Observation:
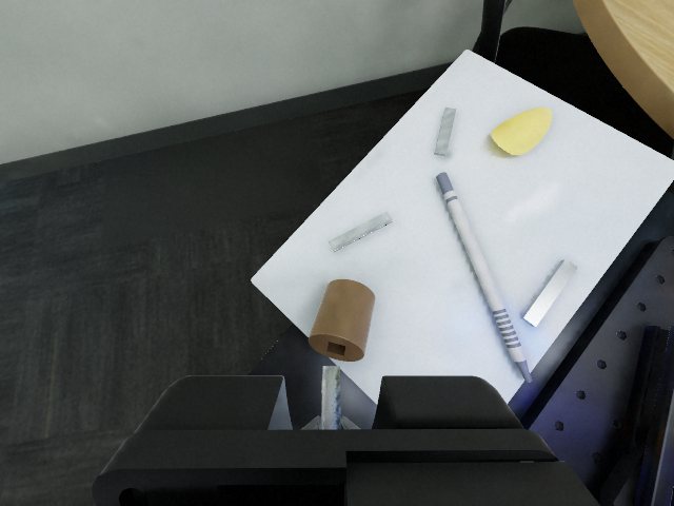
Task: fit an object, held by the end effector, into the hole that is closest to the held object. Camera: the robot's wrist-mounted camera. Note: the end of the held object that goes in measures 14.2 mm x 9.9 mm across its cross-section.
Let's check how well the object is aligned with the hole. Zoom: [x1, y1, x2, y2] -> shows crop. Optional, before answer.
[270, 340, 390, 460]
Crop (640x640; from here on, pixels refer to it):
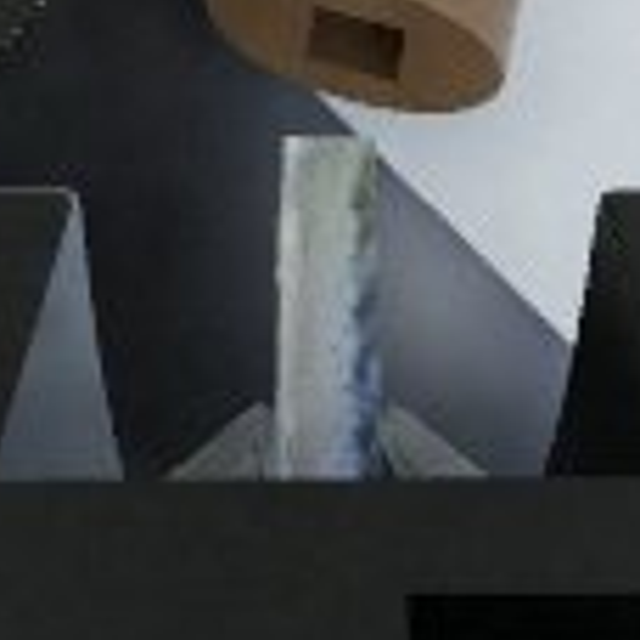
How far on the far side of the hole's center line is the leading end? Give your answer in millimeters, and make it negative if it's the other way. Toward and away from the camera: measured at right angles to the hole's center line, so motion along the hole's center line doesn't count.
-2.6
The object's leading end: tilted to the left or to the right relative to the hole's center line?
Left
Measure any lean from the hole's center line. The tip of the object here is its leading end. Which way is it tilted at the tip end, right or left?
left
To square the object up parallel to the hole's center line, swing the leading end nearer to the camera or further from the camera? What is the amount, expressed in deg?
Nearer, 6 deg
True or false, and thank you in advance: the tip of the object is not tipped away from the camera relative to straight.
False
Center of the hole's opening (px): (352, 44)
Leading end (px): (326, 161)
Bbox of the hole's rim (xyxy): [303, 2, 406, 83]
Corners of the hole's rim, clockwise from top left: (305, 2), (406, 30), (397, 83), (303, 57)
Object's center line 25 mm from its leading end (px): (324, 415)
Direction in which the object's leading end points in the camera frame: [-0.01, -0.70, 0.71]
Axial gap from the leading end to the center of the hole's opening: 14.5 mm
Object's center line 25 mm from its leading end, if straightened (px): (260, 410)
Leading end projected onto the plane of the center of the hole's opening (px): (359, 37)
